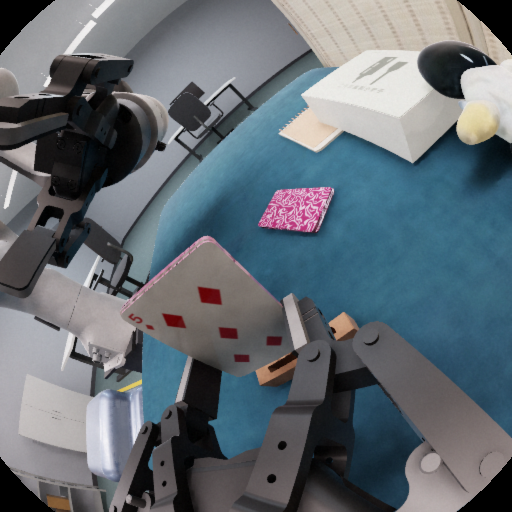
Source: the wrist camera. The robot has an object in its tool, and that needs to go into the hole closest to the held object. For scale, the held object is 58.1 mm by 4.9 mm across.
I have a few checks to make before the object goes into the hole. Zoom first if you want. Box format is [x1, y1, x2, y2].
[90, 170, 400, 480]
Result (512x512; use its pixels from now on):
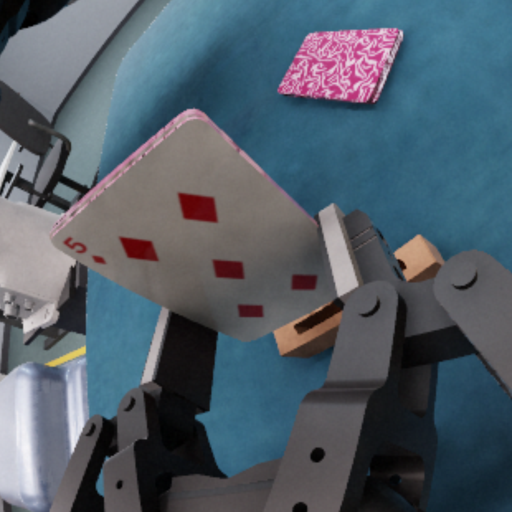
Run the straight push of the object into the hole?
No. Tilt the object's rear end 10° down in the image, pivoting on its leading end. Move the object 7.7 mm up in the image and 1.6 mm towards the camera. Then slide it straight in.
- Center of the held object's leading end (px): (304, 309)
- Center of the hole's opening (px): (346, 300)
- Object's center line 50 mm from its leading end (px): (212, 255)
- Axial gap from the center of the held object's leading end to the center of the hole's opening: 25.2 mm
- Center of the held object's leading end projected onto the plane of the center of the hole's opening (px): (339, 316)
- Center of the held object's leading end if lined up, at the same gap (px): (313, 291)
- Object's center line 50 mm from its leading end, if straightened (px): (199, 282)
